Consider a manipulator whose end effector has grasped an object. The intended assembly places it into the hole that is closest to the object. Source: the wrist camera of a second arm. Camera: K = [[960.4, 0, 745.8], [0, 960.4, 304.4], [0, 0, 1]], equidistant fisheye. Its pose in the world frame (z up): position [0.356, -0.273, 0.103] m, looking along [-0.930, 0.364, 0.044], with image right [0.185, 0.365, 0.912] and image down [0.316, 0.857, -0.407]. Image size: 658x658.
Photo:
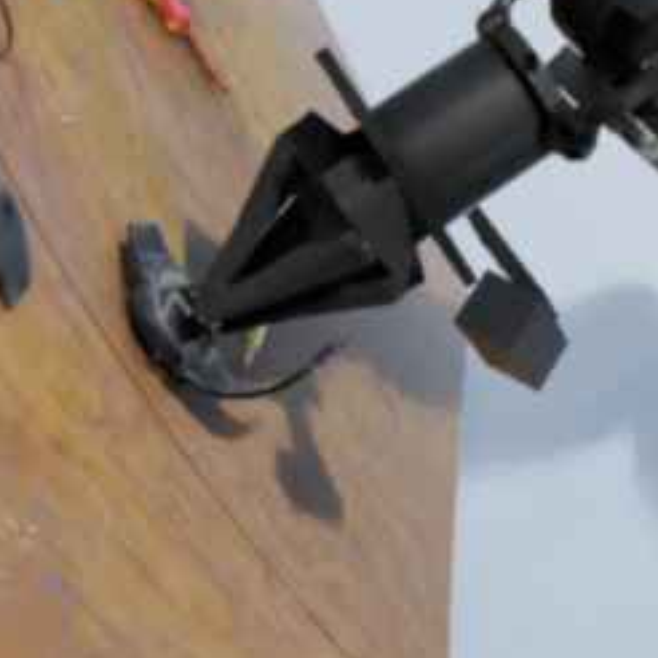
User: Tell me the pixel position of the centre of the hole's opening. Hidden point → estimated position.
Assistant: (184, 312)
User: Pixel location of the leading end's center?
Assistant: (203, 313)
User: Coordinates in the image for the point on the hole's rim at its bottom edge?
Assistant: (204, 351)
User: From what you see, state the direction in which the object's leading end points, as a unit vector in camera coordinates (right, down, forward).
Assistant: [-0.88, 0.44, -0.17]
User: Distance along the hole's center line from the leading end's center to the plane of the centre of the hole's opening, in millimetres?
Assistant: 7.5 mm
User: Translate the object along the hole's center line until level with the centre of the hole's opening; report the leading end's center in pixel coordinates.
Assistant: (189, 321)
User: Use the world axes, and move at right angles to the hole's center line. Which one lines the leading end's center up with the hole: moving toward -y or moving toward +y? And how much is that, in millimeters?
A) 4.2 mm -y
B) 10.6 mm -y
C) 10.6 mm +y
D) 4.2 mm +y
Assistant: A
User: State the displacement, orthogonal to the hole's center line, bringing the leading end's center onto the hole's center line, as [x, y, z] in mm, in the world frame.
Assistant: [-0.1, -4.2, 0.0]
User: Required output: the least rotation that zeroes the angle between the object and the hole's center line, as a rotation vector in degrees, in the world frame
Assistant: [1, 8, 0]
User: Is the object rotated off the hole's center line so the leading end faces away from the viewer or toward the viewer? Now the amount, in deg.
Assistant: 8° toward
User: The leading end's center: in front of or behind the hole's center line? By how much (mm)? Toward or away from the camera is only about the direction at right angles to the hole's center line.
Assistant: Can't tell exactly from this view: somewhere between 4.0 mm in front and 7.0 mm behind. A closer look or another angle would help.
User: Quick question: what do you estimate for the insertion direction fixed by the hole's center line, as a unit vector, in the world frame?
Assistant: [0.00, 0.00, -1.00]
